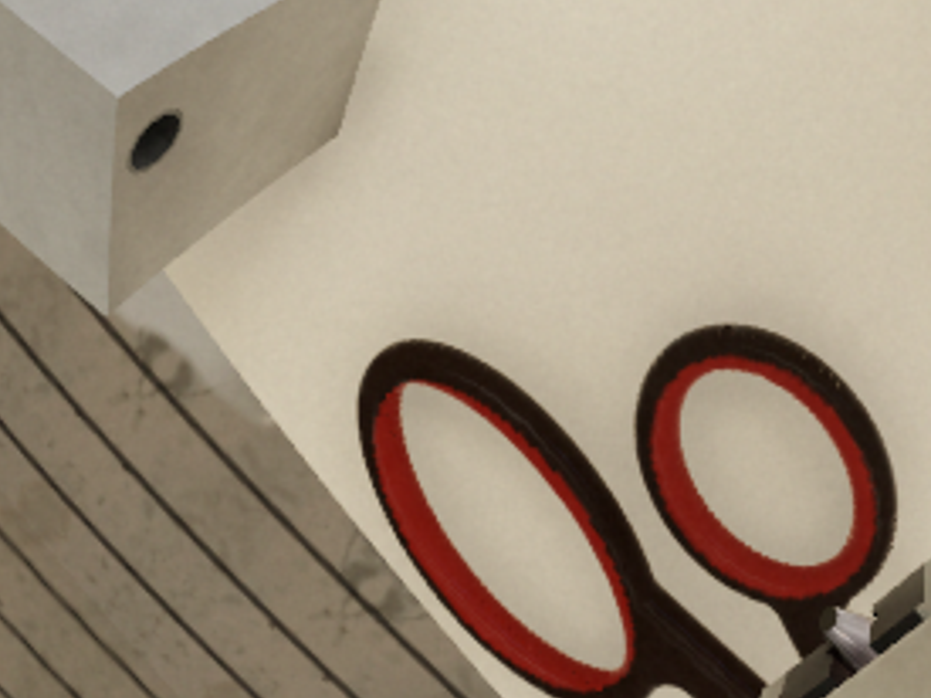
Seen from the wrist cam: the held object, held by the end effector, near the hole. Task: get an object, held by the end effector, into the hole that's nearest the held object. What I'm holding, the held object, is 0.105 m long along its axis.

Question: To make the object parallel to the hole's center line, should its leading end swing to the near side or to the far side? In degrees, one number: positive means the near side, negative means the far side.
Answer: -30
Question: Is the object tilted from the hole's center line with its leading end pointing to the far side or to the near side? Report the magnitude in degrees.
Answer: 30° to the near side
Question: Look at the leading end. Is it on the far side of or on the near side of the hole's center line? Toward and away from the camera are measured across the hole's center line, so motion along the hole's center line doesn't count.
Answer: Near side
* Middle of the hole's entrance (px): (155, 141)
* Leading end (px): (827, 618)
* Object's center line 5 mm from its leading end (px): (850, 633)
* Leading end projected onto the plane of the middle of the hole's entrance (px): (167, 110)
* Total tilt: 30°
